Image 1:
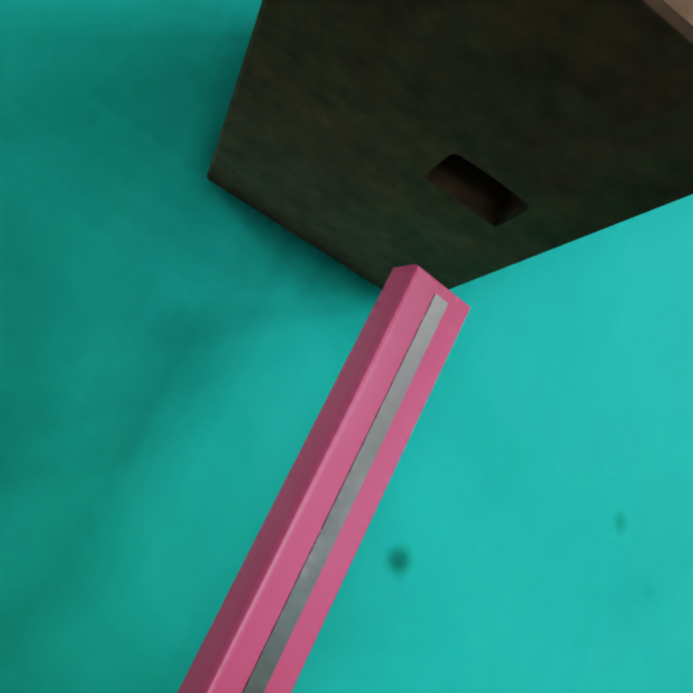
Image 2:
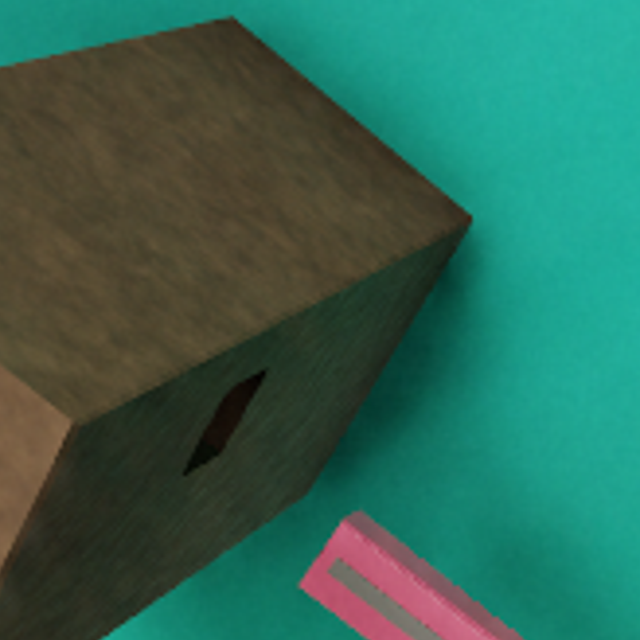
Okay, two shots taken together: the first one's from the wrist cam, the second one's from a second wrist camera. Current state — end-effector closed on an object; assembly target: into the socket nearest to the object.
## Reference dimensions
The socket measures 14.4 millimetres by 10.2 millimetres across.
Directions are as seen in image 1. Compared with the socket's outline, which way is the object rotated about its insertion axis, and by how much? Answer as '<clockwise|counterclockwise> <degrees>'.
clockwise 12

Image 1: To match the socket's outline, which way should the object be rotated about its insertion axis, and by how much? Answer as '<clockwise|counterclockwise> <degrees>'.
counterclockwise 12

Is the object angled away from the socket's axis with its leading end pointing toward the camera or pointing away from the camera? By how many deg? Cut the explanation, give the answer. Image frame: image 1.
0°

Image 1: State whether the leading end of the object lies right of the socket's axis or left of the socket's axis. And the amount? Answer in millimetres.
0 mm

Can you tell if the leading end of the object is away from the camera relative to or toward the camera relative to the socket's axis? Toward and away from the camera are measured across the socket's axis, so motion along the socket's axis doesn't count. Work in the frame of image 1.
Toward

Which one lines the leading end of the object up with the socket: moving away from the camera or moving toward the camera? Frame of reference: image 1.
Away

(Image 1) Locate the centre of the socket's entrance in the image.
(476, 191)

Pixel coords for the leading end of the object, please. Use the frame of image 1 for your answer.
(433, 287)

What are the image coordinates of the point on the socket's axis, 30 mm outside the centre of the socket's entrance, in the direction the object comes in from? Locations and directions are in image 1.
(390, 365)

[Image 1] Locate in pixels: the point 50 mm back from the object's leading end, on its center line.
(256, 652)

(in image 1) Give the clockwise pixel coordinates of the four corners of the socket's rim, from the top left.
(423, 176), (455, 150), (533, 207), (495, 227)

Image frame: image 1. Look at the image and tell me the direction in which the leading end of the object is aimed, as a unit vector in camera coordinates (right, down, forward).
[0.44, -0.87, 0.24]

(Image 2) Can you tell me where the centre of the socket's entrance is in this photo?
(224, 423)

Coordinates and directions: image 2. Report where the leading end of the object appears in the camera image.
(327, 547)

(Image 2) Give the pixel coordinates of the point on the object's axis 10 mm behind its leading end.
(395, 600)

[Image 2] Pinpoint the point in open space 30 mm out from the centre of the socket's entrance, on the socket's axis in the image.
(424, 583)

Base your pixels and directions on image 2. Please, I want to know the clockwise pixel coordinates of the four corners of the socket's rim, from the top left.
(226, 390), (270, 366), (221, 453), (177, 480)

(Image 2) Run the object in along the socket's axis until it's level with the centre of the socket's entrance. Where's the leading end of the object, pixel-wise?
(197, 444)

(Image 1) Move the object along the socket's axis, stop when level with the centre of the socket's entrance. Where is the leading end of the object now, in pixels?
(488, 174)

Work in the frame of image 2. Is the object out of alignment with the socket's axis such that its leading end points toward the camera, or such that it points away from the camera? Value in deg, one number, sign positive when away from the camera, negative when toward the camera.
0

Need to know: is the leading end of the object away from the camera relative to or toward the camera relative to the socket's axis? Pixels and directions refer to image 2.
Toward

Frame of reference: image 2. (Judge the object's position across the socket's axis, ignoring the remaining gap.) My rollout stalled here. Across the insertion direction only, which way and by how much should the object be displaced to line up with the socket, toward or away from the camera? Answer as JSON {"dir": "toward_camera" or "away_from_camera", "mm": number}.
{"dir": "away_from_camera", "mm": 4}
